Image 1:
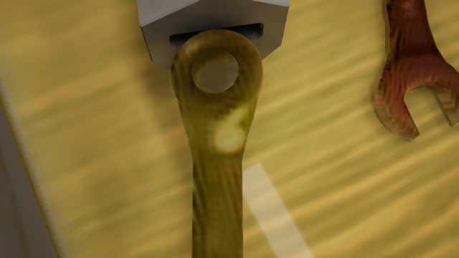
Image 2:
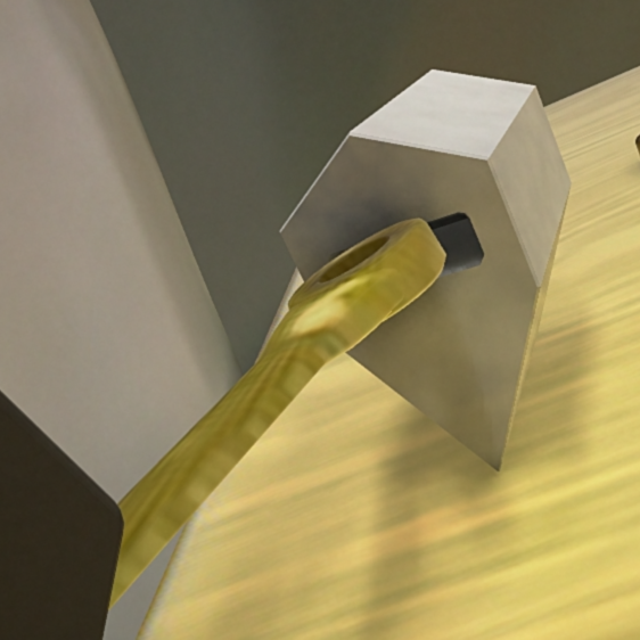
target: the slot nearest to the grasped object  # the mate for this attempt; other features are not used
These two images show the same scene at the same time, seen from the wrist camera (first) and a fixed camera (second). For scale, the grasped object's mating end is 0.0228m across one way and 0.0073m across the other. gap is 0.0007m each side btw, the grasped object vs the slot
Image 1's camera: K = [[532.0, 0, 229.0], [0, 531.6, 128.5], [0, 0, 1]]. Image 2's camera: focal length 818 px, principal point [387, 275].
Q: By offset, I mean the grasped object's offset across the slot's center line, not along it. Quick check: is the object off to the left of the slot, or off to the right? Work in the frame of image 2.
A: It's off to the left.

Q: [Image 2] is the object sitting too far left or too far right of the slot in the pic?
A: too far left

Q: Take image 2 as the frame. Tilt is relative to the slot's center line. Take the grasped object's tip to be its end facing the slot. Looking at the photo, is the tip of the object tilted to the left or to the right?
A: To the right.

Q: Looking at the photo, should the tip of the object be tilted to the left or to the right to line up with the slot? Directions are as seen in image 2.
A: To the left.

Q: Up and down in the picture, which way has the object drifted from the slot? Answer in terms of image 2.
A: Up

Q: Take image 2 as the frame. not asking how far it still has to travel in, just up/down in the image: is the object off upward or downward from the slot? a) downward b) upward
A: b

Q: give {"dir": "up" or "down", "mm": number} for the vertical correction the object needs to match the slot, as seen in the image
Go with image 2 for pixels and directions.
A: {"dir": "down", "mm": 2.1}

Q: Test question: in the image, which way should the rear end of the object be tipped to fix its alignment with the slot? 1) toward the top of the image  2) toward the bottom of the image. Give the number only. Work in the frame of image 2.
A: 1

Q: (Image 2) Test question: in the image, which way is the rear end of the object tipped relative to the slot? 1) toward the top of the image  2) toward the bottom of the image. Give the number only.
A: 2

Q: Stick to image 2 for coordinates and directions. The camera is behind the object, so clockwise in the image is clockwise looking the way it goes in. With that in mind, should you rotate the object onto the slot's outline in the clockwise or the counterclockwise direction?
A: Rotate it in the clockwise direction.

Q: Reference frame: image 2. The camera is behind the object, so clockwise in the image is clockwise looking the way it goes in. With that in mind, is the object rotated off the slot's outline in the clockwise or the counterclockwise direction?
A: It's rotated off in the counterclockwise direction.

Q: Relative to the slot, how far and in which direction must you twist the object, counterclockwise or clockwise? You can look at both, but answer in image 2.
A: Twist it 9° clockwise.
